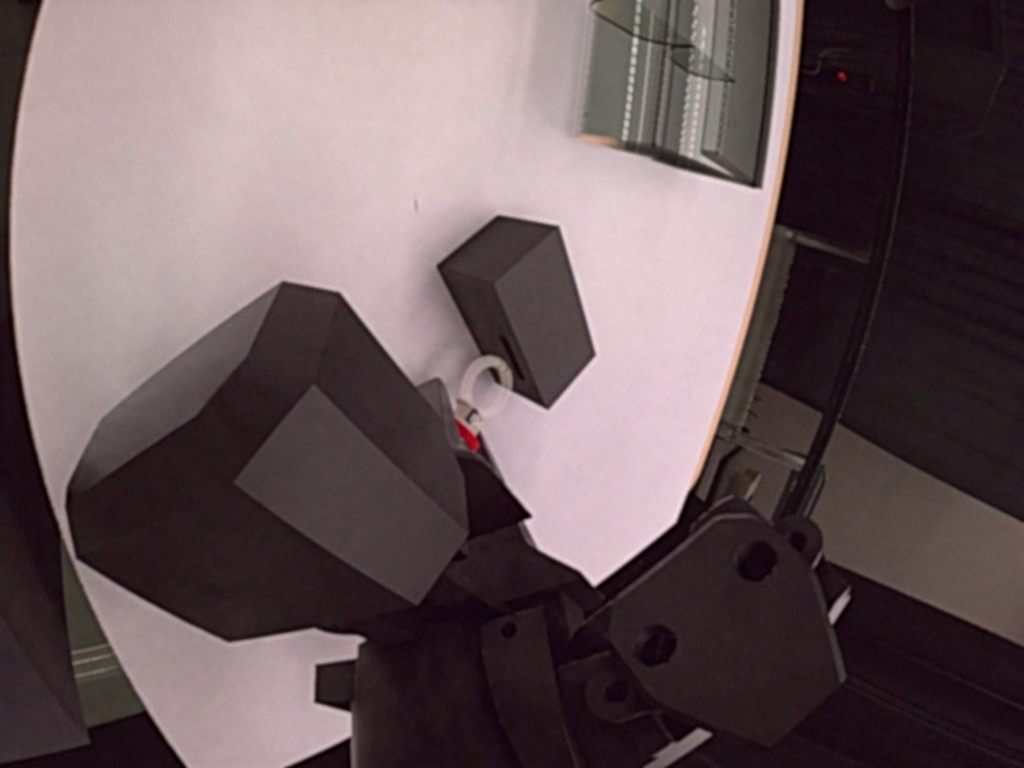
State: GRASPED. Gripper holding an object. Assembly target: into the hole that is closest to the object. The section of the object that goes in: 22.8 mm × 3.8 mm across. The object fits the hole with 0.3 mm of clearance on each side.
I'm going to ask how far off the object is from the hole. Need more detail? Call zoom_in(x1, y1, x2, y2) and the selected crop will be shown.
zoom_in(410, 300, 570, 460)
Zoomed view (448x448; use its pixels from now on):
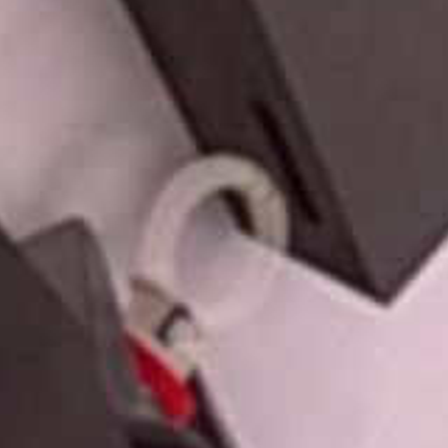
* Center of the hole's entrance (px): (287, 163)
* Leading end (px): (266, 182)
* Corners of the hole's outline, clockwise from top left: (244, 93), (270, 104), (326, 229), (302, 217)
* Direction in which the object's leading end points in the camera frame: [0.57, -0.74, 0.36]
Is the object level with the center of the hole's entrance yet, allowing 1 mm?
Yes
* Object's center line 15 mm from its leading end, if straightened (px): (190, 261)
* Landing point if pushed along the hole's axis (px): (268, 180)
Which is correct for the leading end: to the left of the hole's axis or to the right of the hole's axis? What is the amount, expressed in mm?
0 mm
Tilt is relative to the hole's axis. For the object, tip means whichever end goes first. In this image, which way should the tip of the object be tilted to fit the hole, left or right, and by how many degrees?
Right, 5 degrees
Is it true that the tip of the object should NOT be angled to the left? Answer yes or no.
yes
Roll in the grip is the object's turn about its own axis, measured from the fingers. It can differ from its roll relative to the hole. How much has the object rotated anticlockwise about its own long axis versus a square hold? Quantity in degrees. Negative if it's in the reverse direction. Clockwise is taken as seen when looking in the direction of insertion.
1
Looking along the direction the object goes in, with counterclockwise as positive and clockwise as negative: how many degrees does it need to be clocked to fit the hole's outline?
-8°
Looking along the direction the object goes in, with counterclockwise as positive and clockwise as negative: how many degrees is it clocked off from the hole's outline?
8°
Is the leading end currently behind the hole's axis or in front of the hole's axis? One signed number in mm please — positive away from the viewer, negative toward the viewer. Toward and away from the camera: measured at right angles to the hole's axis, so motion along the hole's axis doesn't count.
9
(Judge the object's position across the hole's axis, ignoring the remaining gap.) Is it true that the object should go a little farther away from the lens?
No
